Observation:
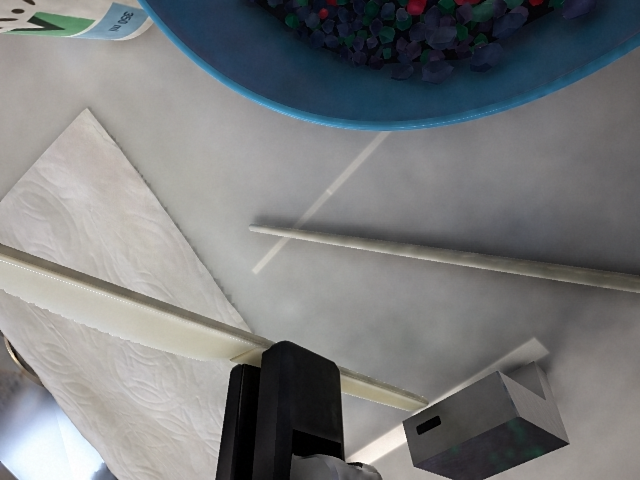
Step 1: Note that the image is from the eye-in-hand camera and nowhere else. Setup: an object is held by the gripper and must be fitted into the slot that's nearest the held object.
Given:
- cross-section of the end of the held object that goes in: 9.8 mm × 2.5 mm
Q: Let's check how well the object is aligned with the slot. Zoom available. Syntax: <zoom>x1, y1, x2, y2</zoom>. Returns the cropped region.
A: <zoom>360, 350, 490, 480</zoom>
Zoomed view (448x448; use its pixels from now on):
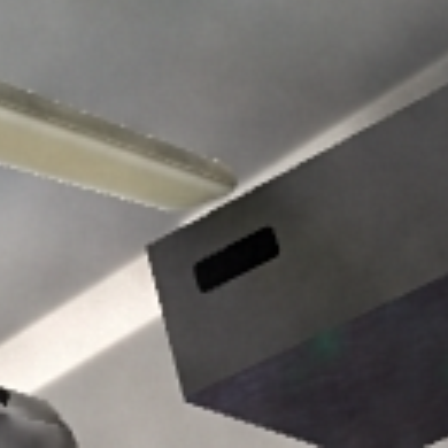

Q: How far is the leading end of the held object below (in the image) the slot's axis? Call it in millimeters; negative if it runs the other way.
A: -5.2

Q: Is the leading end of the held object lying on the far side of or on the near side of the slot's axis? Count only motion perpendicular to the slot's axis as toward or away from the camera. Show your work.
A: Leading end at (208, 191), slot at (235, 259)
Gap along the axis ≈ 0.7 mm
Pushed straight in, it lands at (212, 193)
Its miss has a component of 42.6 px to the far side
Scale that way ≈ 8.02 px/mm
Offset = 42.6 / 8.02 = 5.3 mm
Answer: Far side

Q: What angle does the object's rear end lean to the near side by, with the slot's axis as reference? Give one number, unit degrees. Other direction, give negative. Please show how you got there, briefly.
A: Leading end at (208, 191)
30 mm back along its center line: (42, 137)
If it were straight, that would be at (21, 105)
The difference has a component of 28.1 px to the near side
At about 7.5 px/mm, that's 28.1 / 7.5 = 3.7 mm
Its rear end leans asin(3.7 / 30) = 7° that way, so its leading end points to the far side
Answer: 7

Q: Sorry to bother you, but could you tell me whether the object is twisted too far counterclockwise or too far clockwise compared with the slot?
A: Clockwise

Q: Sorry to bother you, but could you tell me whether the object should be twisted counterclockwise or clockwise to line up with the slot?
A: Counterclockwise

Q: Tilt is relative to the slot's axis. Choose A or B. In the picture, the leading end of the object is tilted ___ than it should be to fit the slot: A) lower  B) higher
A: B

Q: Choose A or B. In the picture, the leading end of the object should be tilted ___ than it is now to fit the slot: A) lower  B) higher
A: A

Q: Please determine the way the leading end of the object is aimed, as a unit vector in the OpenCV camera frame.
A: [0.68, 0.42, 0.60]
